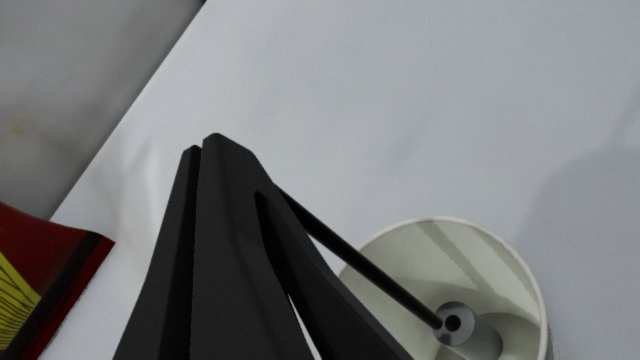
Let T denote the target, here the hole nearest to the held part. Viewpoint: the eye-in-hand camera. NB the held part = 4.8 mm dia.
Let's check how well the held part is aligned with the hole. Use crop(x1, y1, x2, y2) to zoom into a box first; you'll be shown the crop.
crop(380, 260, 480, 360)
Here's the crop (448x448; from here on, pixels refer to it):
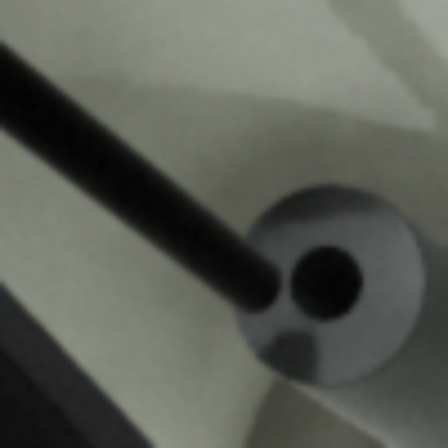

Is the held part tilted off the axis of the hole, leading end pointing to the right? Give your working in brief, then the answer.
Leading end at (252, 283)
30 mm back along its center line: (80, 148)
If it were straight, that would be at (96, 174)
The difference has a component of 14.8 px to the left
At about 13.29 px/mm, that's 14.8 / 13.29 = 1.1 mm
Its tail end leans asin(1.1 / 30) = 2° that way, so its leading end points to the right
=> yes

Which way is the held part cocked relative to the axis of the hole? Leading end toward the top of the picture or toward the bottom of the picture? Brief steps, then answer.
Leading end at (252, 283)
30 mm back along its center line: (80, 148)
If it were straight, that would be at (96, 174)
The difference has a component of 29.2 px toward the top of the picture
At about 13.7 px/mm, that's 29.2 / 13.7 = 2.1 mm
Its tail end leans asin(2.1 / 30) = 4° that way, so its leading end points toward the bottom of the picture
=> down

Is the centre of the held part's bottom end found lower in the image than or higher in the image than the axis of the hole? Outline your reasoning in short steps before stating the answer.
Leading end at (252, 283), hole at (325, 283)
Gap along the axis ≈ 10.9 mm
Pushed straight in, it lands at (302, 318)
Its miss has a component of 30.9 px toward the bottom of the picture
Scale that way ≈ 12.23 px/mm
Offset = 30.9 / 12.23 = 2.5 mm
=> lower
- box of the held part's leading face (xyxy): [224, 253, 281, 314]
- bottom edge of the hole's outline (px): (329, 321)
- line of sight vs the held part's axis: 30°
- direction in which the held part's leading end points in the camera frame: [0.53, 0.48, 0.70]
